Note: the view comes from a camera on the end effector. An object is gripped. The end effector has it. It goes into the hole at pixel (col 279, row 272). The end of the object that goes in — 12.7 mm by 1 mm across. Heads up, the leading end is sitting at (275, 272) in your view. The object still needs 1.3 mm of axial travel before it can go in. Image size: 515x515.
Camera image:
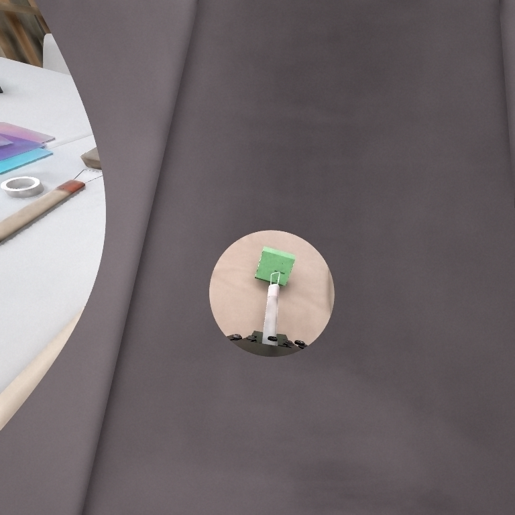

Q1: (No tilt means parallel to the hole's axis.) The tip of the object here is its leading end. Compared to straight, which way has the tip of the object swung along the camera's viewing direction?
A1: Toward the camera
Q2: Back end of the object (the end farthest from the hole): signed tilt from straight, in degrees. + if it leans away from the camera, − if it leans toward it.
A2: 9.4°
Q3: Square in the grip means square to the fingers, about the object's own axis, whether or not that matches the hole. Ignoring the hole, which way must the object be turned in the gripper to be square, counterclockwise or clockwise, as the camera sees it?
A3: It must be turned clockwise in the gripper.
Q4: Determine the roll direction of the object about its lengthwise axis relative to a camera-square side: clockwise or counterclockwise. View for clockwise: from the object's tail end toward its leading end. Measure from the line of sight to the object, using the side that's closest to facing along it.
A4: Counterclockwise
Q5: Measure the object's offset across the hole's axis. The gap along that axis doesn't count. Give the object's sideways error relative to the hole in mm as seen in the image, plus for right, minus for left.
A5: -5.1 mm
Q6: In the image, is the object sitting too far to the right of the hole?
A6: No
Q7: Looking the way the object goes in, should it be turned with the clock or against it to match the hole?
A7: With it
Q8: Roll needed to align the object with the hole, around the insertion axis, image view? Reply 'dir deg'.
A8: cw 35.8
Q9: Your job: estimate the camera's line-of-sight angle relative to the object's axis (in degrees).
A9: 36.4
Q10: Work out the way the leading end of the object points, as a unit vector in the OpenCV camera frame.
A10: [0.13, -0.53, 0.84]
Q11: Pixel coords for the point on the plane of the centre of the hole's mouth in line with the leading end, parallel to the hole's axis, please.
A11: (275, 272)
